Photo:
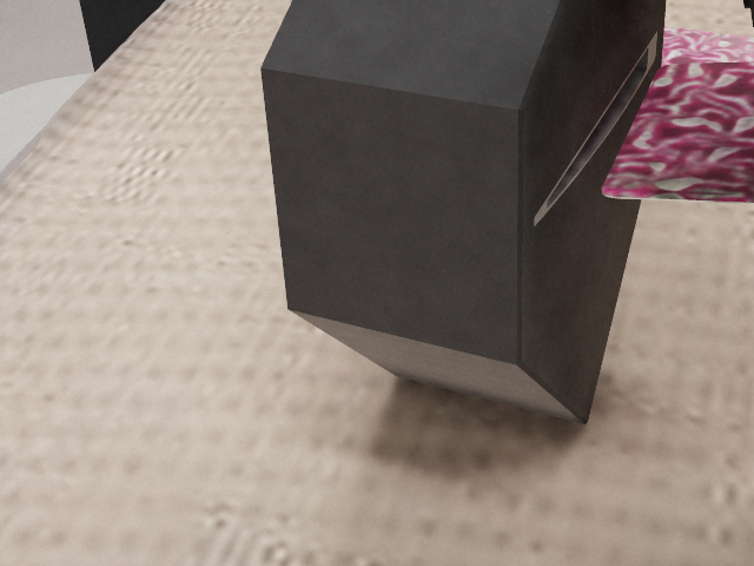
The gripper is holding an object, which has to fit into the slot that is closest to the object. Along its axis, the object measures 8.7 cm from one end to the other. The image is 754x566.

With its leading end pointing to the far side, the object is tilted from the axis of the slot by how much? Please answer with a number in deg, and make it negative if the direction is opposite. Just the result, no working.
-1
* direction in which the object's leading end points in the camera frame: [-0.92, -0.07, 0.38]

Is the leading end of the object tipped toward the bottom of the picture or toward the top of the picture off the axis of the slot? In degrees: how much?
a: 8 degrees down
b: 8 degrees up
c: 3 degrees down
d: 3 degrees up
a
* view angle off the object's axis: 78 degrees
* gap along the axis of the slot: 6 mm
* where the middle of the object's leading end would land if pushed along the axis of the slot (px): (601, 121)
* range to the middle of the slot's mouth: 26.7 cm
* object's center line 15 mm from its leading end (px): (708, 127)
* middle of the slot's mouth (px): (601, 131)
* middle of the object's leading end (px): (631, 126)
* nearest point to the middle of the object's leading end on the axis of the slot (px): (630, 136)
